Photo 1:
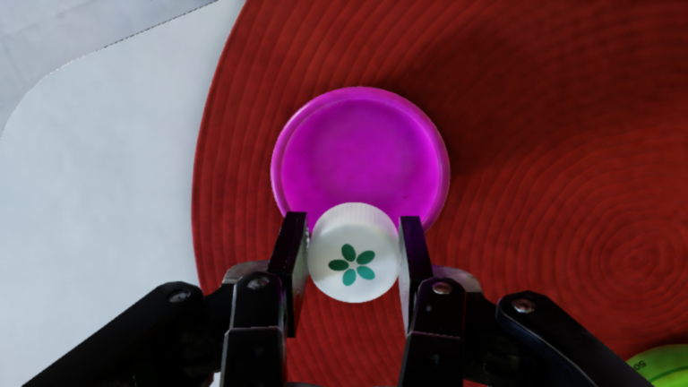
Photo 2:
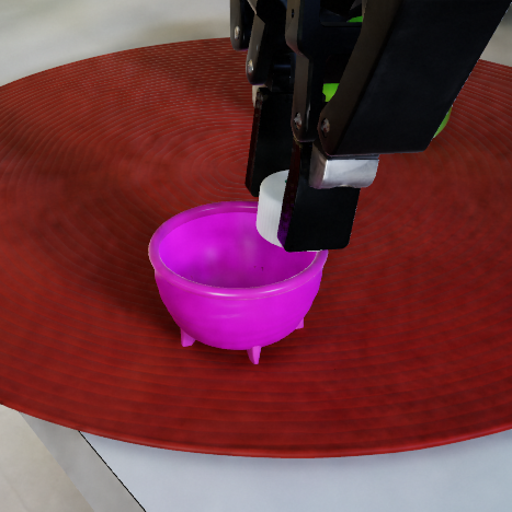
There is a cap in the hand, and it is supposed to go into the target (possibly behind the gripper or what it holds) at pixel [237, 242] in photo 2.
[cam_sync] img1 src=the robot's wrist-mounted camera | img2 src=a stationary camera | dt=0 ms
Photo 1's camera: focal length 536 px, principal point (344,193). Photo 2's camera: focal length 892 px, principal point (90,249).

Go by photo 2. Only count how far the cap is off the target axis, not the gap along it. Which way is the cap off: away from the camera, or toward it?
away

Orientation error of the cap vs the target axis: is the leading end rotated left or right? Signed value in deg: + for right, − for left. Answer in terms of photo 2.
-4

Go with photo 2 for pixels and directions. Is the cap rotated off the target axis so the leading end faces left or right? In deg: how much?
left, 4°

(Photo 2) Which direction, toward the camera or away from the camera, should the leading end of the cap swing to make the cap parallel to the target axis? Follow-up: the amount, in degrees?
away, 1°

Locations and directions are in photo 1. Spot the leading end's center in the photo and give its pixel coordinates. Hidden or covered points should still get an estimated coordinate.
(354,240)

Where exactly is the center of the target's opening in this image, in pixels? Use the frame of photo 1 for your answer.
(359,178)

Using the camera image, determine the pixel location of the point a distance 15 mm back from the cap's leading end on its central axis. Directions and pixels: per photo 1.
(353,263)

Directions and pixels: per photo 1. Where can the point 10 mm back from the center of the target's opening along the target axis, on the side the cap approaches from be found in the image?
(359,188)

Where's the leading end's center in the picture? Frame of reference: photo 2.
(300,230)

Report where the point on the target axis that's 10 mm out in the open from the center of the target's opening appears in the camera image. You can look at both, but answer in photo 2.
(236,216)

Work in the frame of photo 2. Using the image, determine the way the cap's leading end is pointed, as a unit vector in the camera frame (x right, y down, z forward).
[0.01, 0.86, 0.52]

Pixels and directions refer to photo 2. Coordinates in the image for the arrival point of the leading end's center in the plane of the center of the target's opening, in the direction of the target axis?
(300,234)

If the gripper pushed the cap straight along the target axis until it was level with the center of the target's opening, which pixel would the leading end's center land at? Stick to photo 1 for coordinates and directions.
(355,238)
